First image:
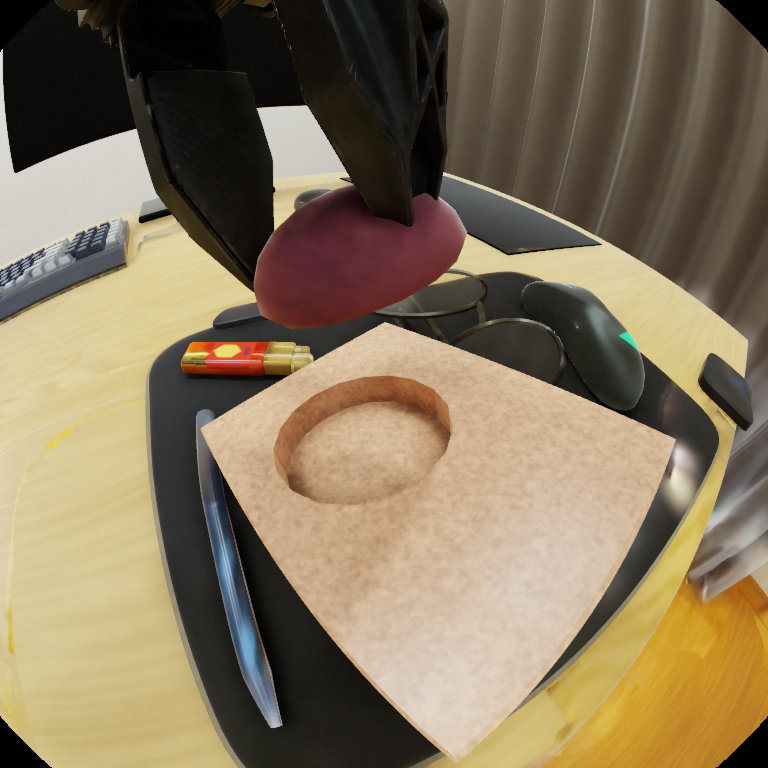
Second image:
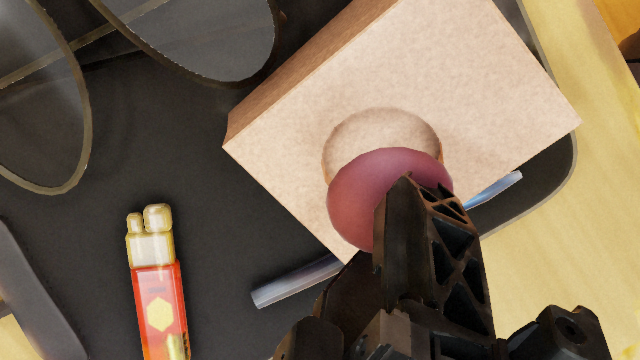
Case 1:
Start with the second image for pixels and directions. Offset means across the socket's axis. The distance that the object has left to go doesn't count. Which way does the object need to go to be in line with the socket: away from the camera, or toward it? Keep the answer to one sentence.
It needs to go away from the camera.
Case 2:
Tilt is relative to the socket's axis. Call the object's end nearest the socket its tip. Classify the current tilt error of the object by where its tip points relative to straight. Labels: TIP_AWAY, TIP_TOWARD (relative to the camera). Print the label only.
TIP_TOWARD
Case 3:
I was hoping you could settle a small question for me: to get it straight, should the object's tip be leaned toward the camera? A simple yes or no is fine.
No
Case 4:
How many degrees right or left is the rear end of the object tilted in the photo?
2.9° right.
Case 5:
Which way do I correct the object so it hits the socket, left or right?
left
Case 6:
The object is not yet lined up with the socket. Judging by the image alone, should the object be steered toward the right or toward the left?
Toward the left
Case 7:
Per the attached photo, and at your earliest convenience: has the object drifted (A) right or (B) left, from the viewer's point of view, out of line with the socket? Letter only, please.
A
